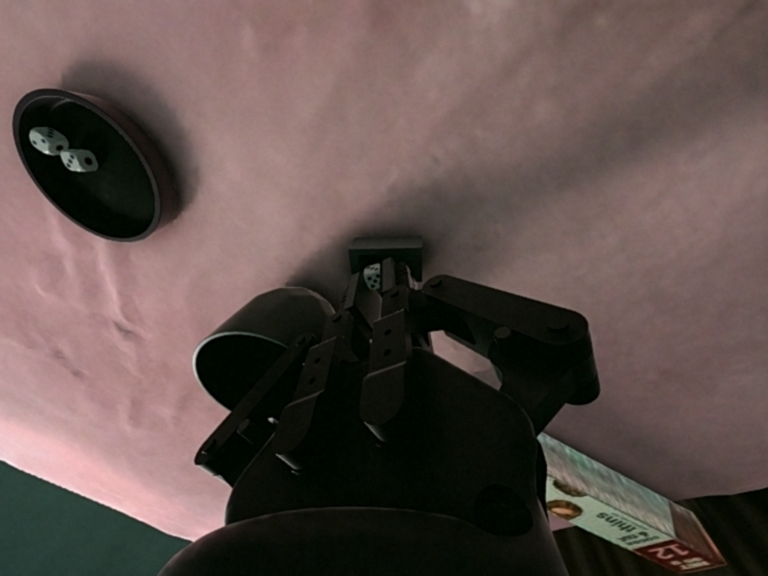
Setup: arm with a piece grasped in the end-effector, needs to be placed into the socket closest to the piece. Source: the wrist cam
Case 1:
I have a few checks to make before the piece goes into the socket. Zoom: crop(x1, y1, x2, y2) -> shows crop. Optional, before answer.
crop(330, 220, 430, 320)
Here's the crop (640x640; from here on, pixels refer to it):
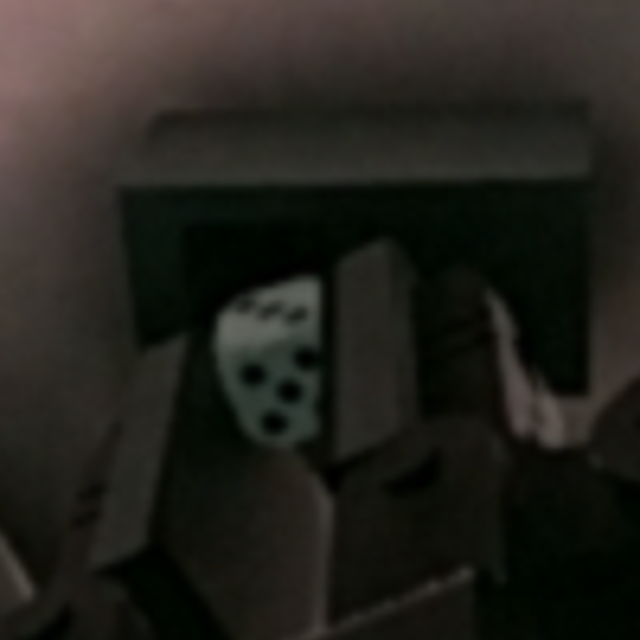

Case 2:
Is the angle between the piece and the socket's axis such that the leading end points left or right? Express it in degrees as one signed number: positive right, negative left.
-6.4

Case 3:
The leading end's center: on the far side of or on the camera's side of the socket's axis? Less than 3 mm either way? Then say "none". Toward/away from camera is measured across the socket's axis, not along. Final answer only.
none

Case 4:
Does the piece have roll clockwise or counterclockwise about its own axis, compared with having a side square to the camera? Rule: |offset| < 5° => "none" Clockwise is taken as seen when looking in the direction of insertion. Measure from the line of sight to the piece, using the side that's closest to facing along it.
Counterclockwise
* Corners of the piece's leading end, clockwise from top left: x=217, y=300, x=329, y=265, x=368, y=364, x=259, y=397
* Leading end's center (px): x=293, y=332

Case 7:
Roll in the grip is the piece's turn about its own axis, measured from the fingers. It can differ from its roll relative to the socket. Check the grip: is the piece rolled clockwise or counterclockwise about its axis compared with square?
Clockwise
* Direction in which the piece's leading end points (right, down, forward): [0.01, -0.52, 0.85]
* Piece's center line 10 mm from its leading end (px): x=290, y=387
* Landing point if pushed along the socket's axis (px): x=299, y=313
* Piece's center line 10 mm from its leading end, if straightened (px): x=277, y=385
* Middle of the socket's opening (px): x=259, y=290
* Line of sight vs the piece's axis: 28.1°
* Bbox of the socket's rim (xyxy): [190, 231, 326, 346]

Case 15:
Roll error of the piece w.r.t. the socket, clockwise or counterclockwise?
Counterclockwise

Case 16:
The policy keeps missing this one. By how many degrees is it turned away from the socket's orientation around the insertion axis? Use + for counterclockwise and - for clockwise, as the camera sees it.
15.1°
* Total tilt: 6.5°
